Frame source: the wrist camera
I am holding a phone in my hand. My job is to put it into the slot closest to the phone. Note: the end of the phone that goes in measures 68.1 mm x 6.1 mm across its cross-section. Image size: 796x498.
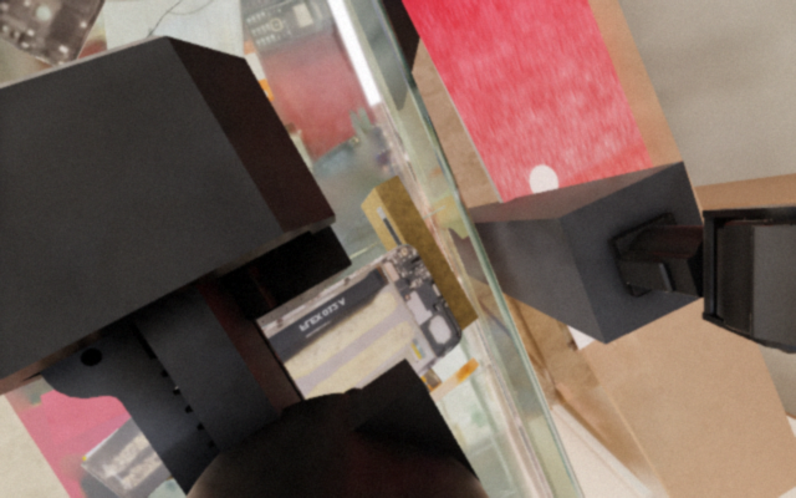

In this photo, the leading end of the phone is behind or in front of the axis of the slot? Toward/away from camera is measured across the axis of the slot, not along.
In front

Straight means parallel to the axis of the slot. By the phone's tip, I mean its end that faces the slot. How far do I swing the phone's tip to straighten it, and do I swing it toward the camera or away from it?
5°, toward the camera

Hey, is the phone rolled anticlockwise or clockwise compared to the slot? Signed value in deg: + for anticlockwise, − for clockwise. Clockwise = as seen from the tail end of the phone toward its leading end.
0

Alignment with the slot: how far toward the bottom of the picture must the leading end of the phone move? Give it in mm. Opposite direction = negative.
-26.0

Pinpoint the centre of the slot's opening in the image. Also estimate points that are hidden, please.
[409, 260]

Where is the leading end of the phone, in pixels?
[436, 289]

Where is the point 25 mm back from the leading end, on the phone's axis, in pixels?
[404, 313]

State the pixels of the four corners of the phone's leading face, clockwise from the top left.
[409, 245], [414, 244], [463, 332], [458, 331]

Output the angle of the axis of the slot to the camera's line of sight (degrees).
72

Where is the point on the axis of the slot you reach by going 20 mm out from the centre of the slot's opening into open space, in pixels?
[387, 274]

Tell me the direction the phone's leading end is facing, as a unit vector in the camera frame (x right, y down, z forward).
[0.79, -0.49, 0.37]

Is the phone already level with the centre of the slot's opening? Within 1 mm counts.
No

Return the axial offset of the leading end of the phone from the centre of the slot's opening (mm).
7.6

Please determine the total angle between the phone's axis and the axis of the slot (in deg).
5
